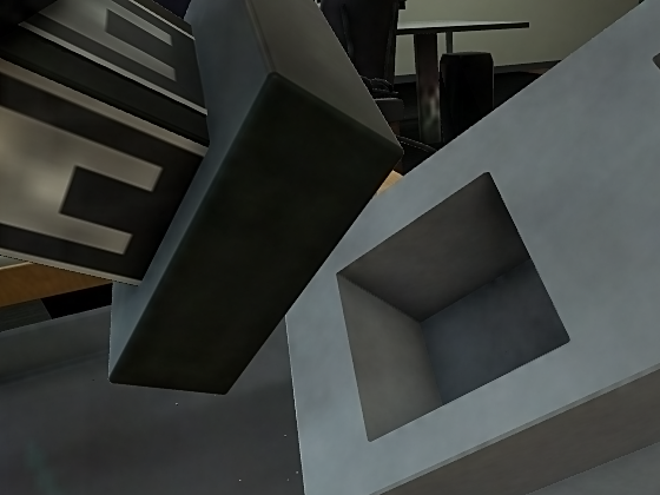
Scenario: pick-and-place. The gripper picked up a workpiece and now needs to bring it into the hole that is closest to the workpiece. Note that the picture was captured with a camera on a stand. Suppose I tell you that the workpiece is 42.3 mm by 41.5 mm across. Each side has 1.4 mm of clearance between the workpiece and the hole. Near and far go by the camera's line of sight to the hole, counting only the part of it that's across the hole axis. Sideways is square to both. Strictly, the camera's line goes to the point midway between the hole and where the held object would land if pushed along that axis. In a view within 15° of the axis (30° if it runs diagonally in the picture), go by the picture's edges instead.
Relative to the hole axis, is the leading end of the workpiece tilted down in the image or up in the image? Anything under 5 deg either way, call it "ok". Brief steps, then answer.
Leading end at (276, 192)
20 mm back along its center line: (108, 121)
If it were straight, that would be at (127, 89)
The difference has a component of 38.1 px down in the image
At about 9.11 px/mm, that's 38.1 / 9.11 = 4.2 mm
Its rear end leans asin(4.2 / 20) = 12° that way, so its leading end points up in the image
=> up

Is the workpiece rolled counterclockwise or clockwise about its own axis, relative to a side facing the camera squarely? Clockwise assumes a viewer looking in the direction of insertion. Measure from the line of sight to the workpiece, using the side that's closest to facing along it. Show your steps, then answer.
Across its leading end, its midline runs from (215, 291) to (358, 59)
Square to the camera, that would run from (228, 329) to (328, 42)
So it's rolled about 29° clockwise
=> clockwise

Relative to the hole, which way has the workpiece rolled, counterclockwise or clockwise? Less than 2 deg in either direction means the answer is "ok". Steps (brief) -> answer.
Across its leading end, its midline runs from (215, 291) to (358, 59)
Matched to the hole, that would run from (214, 279) to (362, 71)
So it's rolled about 7° counterclockwise
=> counterclockwise

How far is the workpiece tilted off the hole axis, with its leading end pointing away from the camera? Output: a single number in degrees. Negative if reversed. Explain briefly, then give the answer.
If it were straight, the workpiece would be seen about 62° from end-on
It's seen about 69° from end-on
Its rear end leans 69 - 62 = 7° away from the camera, so its leading end points towards the camera
=> -7
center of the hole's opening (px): (431, 301)
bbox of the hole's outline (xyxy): [335, 166, 570, 444]
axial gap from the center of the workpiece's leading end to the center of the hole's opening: 40.0 mm
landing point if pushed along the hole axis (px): (432, 299)
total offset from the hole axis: 0.4 mm
